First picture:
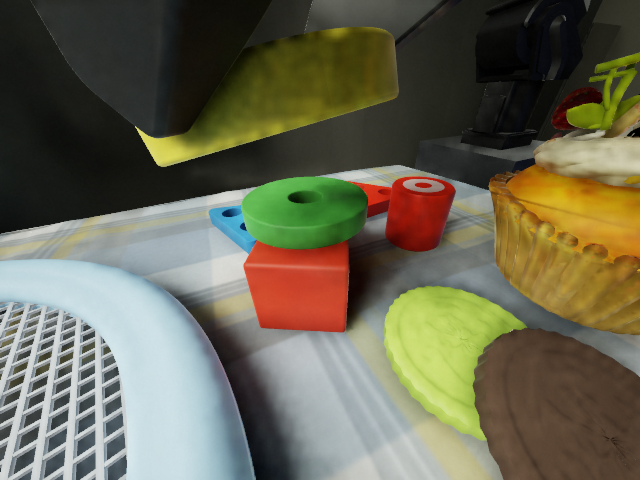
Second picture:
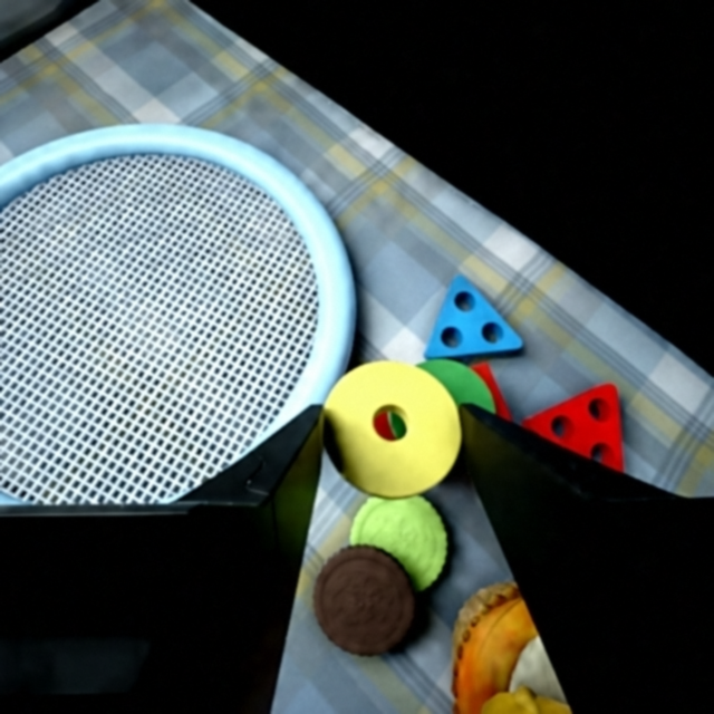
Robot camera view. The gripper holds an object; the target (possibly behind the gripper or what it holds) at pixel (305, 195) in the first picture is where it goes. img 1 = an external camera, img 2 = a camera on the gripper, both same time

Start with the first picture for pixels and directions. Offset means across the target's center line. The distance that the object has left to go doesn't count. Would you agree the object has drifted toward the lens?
Yes
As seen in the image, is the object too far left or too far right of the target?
Too far left
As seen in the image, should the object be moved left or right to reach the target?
Right
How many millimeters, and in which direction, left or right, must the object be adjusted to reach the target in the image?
5 mm, right
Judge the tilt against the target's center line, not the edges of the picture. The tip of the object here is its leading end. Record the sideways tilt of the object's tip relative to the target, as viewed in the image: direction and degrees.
Right, 12°
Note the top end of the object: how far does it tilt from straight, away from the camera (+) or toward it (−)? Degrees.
7°
